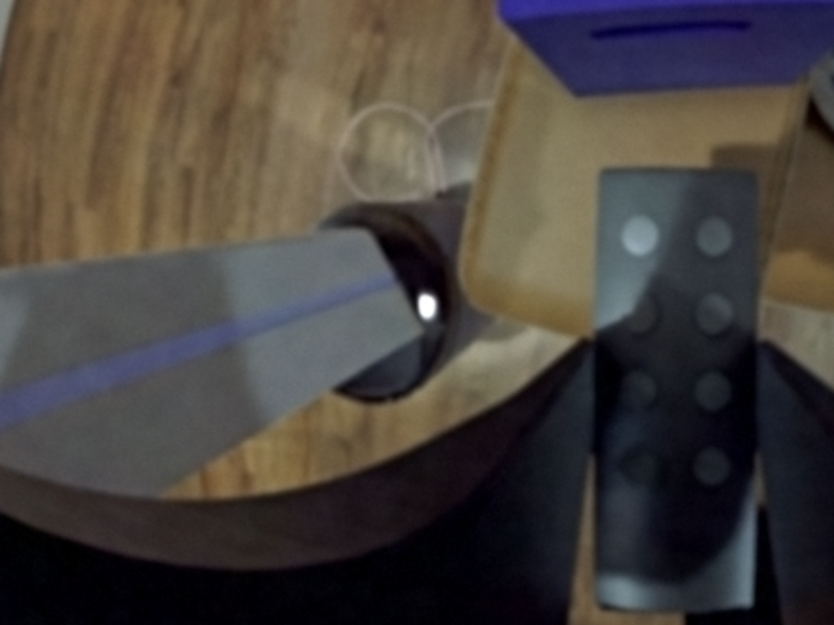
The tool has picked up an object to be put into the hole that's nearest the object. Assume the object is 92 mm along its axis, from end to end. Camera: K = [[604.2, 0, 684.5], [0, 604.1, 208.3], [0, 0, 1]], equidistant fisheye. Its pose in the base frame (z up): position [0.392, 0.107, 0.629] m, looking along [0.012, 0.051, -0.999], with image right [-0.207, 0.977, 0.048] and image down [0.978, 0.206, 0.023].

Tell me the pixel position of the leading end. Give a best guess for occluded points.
(678, 171)

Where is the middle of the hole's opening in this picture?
(670, 29)

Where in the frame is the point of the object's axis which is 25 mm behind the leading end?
(676, 294)

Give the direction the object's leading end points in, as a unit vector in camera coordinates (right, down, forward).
[0.01, -0.98, 0.18]

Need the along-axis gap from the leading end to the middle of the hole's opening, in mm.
28.6

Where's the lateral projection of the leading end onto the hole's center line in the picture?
(679, 170)

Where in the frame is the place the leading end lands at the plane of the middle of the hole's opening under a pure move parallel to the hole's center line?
(669, 34)

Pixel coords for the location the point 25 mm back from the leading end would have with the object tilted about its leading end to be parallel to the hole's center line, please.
(686, 292)

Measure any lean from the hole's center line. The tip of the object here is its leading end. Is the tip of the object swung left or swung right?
It's swung right.

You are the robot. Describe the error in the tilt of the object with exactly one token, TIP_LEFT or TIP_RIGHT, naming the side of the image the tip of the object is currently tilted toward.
TIP_RIGHT

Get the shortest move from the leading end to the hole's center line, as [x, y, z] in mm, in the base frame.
[0.0, 0.0, 4.2]

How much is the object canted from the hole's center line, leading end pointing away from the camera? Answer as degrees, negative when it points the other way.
11.7

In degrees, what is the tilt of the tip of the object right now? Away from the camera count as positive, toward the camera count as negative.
+11.7°

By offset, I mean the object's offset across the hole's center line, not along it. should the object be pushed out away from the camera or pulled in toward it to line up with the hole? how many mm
pulled in toward the camera, 4.2 mm

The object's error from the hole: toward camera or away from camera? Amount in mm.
Away from camera, 4.2 mm.

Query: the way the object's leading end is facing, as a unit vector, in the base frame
[-0.96, -0.18, -0.20]
